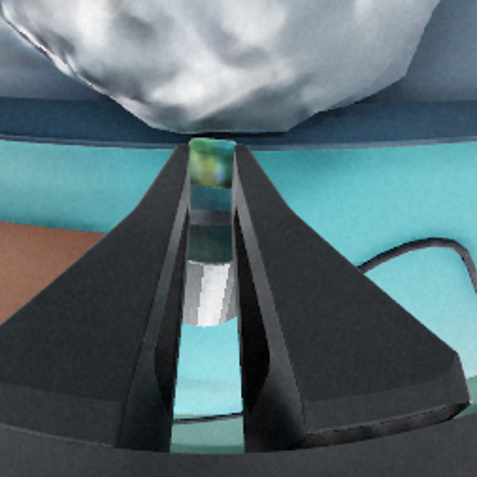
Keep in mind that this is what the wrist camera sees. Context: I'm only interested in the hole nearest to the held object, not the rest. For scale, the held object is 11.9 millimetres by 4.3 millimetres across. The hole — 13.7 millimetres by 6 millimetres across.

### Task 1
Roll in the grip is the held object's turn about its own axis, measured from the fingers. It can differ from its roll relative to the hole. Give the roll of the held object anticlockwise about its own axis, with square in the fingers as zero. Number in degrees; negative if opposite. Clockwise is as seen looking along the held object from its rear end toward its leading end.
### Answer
-6
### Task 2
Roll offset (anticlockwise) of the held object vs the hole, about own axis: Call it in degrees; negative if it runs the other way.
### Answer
-6
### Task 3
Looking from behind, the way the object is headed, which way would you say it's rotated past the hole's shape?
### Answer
Clockwise.
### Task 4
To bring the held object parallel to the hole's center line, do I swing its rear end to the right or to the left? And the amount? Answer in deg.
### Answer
Right, 1°
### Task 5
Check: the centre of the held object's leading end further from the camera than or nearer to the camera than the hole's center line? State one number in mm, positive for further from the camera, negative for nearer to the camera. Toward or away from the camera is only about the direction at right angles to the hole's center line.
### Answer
-0.9
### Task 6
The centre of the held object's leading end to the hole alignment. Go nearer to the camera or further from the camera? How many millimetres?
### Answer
Further, 0.9 mm
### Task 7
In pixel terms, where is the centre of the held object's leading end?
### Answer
(210, 184)
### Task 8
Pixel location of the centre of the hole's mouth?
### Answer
(208, 217)
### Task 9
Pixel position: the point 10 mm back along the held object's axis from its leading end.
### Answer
(212, 154)
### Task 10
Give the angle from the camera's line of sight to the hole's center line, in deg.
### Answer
44°
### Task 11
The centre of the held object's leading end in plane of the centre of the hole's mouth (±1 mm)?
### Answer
No
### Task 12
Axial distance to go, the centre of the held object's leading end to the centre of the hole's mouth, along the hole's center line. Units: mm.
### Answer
13.4 mm
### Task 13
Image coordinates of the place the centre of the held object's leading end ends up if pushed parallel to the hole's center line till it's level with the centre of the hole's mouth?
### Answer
(206, 219)
